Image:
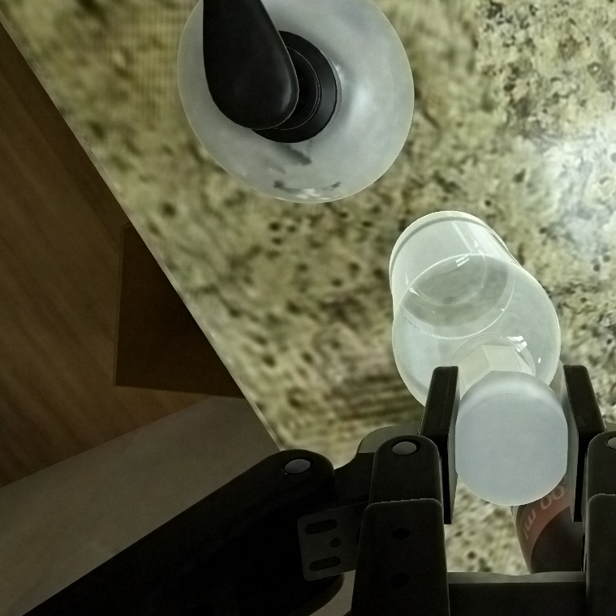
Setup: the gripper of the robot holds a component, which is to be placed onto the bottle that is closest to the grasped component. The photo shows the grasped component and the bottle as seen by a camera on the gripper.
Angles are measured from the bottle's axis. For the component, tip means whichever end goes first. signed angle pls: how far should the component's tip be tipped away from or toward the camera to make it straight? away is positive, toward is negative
-13°
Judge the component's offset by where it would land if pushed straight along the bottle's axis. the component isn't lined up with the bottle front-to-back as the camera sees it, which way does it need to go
back, away from the camera
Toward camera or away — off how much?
2.0 mm toward the camera.
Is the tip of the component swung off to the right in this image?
Yes.
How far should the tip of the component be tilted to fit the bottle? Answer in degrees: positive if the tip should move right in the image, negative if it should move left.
-6°
